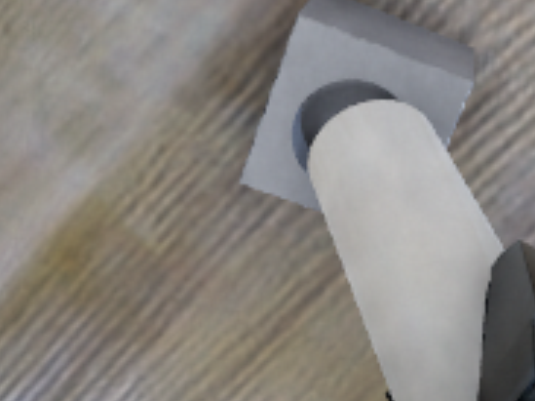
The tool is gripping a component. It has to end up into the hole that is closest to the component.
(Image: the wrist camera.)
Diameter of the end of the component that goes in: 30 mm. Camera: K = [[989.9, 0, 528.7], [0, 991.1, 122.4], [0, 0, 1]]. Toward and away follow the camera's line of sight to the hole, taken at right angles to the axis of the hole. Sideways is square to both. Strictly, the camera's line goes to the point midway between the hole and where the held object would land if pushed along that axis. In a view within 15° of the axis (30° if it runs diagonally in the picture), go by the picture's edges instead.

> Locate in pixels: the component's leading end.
(373, 156)

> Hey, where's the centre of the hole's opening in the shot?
(353, 138)

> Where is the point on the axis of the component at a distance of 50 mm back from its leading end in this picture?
(440, 297)

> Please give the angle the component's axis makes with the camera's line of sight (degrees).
37°

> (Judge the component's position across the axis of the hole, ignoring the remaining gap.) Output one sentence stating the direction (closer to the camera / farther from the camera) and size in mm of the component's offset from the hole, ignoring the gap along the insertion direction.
The component is 6.0 mm closer to the camera.

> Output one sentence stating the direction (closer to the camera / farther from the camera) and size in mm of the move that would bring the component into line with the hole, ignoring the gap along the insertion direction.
Move it 6.0 mm farther from the camera.

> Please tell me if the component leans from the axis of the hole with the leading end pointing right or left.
Left

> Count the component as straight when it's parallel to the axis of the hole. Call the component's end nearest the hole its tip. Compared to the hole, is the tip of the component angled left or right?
Left.

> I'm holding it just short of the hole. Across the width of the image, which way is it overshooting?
To the right.

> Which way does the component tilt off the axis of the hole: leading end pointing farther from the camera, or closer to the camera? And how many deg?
Closer, 7°

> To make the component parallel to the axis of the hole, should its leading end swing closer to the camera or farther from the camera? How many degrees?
Farther, 7°

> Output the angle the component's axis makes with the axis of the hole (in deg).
24°
